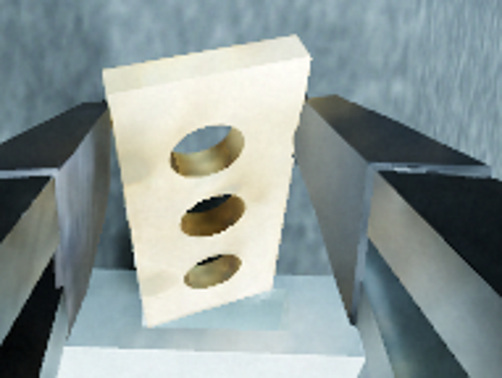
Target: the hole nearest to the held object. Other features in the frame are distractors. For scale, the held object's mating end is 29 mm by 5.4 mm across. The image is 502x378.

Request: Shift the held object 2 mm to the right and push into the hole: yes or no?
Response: No. Tilt the held object's back end 2° nearer to the camera, pivoting on its leading end. Twist it 19° clockwise, as seen from its back end. Then make that move, and guide it straight in.
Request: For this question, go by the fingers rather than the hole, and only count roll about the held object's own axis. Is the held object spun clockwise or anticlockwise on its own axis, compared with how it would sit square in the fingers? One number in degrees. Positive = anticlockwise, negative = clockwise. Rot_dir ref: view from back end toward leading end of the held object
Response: 17
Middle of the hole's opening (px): x=216, y=307
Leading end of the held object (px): x=207, y=296
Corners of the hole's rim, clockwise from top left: x=146, y=284, x=287, y=288, x=290, y=331, x=141, y=326
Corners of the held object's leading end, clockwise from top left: x=142, y=303, x=262, y=268, x=271, y=290, x=147, y=327
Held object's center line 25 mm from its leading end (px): x=208, y=235
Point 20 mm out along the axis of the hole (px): x=217, y=265
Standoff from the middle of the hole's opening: 5 mm
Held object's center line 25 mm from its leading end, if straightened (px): x=208, y=239
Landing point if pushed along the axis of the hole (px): x=207, y=306
